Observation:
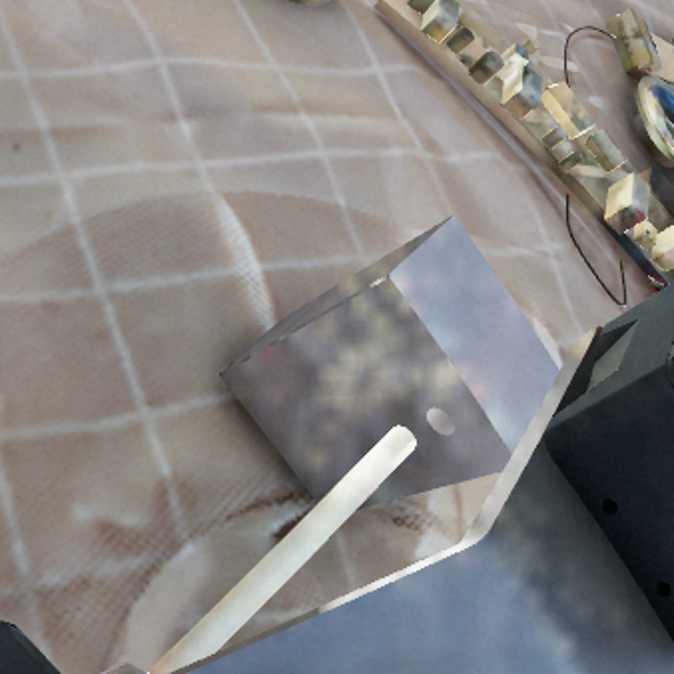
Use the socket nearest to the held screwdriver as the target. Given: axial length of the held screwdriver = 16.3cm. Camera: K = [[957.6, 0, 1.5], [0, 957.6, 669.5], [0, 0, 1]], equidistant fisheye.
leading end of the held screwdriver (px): [404, 437]
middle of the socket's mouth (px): [440, 421]
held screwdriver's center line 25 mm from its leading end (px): [341, 508]
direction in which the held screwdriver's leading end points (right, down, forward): [0.70, -0.68, 0.21]
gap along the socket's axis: 10.8 mm
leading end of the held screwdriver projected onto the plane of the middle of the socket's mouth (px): [428, 410]

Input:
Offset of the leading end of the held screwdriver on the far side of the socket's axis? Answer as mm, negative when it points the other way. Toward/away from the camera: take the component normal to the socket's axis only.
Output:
-0.1

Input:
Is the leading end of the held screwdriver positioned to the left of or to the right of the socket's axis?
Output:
left

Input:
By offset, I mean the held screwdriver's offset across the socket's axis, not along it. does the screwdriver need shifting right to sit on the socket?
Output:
yes

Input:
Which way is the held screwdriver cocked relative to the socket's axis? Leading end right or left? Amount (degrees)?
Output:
1 degree left
